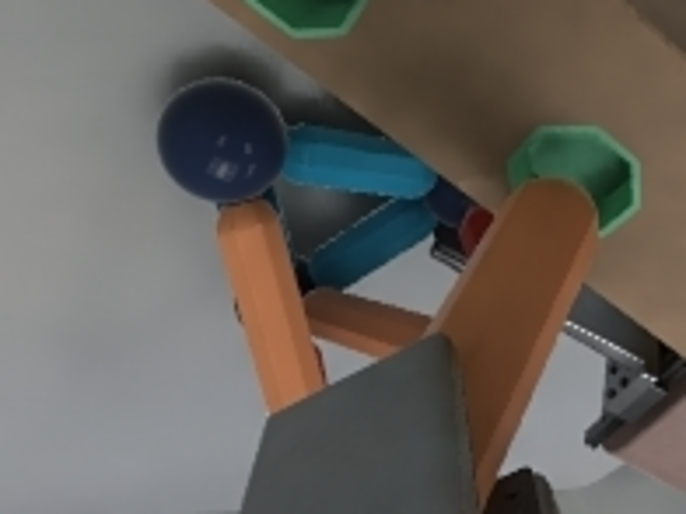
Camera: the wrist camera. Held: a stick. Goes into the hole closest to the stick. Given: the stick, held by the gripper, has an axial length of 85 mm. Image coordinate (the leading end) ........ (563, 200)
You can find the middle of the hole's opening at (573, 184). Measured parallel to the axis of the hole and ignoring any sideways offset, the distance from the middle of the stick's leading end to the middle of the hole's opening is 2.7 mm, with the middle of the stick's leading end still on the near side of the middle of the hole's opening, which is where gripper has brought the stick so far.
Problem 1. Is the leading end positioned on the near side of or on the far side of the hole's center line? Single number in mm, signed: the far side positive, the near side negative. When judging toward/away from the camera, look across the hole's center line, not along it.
2.2

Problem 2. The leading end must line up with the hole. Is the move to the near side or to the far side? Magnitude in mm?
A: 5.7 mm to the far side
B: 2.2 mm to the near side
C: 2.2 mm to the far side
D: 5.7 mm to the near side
B

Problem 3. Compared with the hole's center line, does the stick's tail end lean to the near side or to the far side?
far side

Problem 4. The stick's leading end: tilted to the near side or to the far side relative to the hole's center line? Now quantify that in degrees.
near side, 5 degrees

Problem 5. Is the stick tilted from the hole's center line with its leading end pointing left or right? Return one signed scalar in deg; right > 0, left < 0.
8

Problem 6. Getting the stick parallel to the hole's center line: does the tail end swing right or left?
right

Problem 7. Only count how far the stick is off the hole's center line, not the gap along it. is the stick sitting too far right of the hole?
no

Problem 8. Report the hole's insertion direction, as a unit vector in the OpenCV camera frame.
[0.23, -0.62, 0.75]

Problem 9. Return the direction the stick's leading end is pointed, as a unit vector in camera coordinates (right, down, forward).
[0.36, -0.64, 0.68]

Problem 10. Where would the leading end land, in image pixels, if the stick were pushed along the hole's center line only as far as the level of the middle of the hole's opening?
(565, 192)
